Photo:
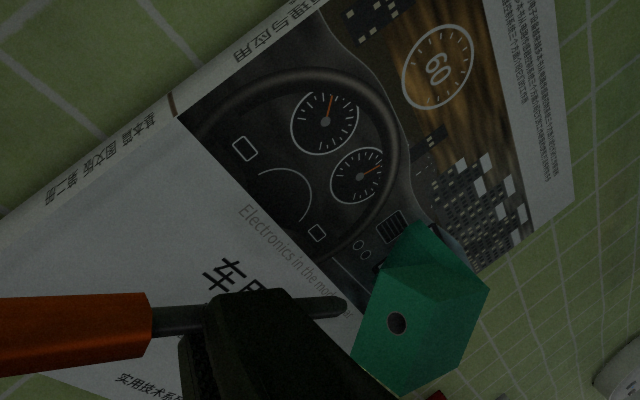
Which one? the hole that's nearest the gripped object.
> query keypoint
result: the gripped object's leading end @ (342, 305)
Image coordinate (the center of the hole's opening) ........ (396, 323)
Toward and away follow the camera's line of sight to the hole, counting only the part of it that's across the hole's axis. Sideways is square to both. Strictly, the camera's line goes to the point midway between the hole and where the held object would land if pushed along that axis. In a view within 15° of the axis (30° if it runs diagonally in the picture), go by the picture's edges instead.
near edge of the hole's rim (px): (405, 321)
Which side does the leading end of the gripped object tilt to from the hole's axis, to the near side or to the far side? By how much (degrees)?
near side, 2 deg
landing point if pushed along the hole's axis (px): (395, 295)
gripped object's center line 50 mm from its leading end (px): (185, 319)
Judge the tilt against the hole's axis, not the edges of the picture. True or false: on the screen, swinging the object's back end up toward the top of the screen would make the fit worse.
True
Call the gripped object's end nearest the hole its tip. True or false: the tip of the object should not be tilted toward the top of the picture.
False
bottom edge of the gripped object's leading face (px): (343, 314)
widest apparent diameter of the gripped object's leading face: 17 px
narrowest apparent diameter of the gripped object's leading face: 12 px
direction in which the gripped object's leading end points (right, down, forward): [0.70, 0.11, 0.71]
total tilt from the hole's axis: 4 deg
